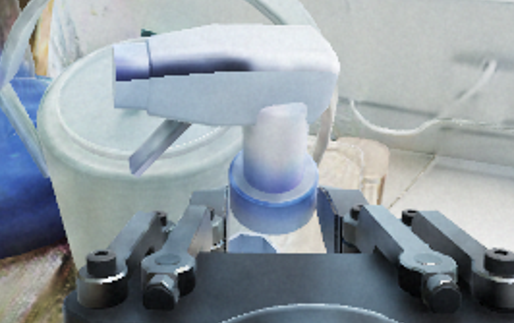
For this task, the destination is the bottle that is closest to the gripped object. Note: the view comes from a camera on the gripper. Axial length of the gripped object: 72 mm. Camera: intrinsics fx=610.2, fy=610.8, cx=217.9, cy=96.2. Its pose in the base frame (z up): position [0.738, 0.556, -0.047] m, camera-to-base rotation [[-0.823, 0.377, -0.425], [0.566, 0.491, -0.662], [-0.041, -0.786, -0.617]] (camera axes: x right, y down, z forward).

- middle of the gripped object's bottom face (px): (272, 200)
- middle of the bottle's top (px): (248, 257)
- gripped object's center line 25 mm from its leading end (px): (274, 152)
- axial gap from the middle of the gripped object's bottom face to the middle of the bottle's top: 32.1 mm
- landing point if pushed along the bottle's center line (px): (271, 254)
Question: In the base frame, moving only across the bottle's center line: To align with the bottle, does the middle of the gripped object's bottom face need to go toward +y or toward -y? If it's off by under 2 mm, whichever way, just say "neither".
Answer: -y
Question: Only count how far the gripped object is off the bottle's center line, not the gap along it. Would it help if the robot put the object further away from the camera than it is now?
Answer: No
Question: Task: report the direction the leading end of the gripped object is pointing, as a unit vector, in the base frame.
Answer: [0.00, -0.02, -1.00]
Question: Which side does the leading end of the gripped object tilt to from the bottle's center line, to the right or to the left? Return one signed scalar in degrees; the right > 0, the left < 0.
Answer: -0.6
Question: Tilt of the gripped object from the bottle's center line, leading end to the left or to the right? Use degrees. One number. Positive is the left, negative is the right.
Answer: 0.6
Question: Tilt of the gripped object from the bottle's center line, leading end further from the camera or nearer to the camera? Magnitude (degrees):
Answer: 0.9 degrees further
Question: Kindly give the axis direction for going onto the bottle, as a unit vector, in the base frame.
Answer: [0.00, 0.00, -1.00]
